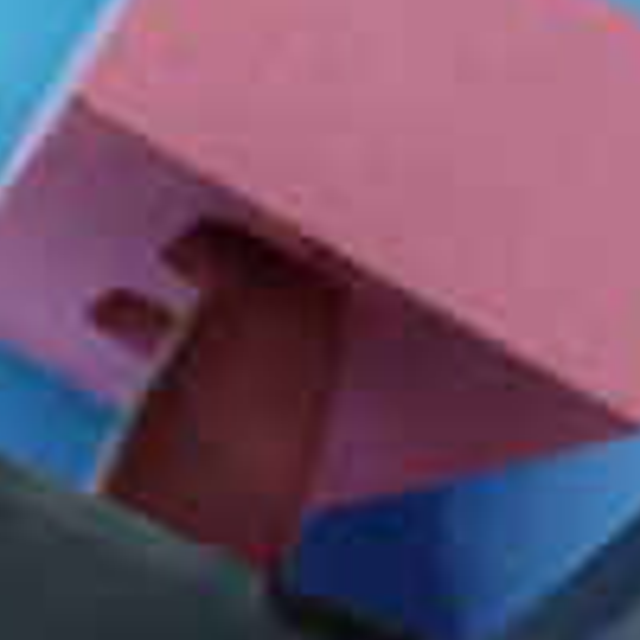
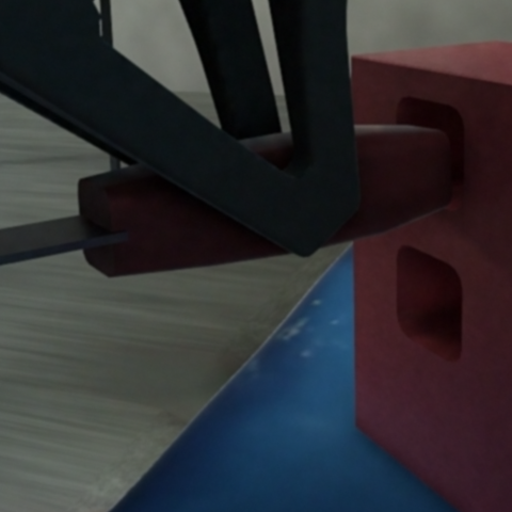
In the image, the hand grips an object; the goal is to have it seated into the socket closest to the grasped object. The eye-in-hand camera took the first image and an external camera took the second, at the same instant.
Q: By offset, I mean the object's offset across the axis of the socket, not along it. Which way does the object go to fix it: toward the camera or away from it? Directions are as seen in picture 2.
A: Away from the camera, 1.6 mm.
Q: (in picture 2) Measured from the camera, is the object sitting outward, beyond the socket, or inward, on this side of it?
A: Inward
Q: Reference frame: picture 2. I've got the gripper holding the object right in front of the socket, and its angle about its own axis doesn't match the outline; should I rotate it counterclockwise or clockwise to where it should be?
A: Rotate it 4° clockwise.
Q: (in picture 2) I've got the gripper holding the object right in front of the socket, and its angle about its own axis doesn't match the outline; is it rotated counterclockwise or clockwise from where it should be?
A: It's rotated 4° counterclockwise from where it should be.
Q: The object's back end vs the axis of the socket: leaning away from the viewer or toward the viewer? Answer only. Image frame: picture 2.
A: Toward
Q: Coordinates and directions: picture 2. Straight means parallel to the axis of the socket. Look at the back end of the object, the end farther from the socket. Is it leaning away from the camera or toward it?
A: Toward it
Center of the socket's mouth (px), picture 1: (266, 285)
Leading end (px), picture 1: (266, 323)
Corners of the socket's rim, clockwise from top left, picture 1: (149, 259), (212, 207), (395, 313), (312, 352)
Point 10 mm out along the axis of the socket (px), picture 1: (228, 365)
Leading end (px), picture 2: (423, 165)
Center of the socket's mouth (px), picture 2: (428, 151)
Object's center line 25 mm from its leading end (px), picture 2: (321, 184)
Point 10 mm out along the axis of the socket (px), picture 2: (388, 158)
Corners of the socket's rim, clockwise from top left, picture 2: (396, 93), (464, 108), (463, 215), (396, 190)
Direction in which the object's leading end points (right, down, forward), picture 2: [0.85, -0.11, 0.52]
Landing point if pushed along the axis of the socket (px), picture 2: (435, 163)
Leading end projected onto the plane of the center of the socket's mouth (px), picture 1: (277, 300)
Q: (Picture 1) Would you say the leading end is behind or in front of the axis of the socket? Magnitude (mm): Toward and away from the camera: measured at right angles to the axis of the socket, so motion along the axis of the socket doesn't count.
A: Behind, 2.5 mm
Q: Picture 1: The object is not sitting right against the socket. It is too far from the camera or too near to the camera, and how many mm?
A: Too far from the camera, by 2.5 mm.
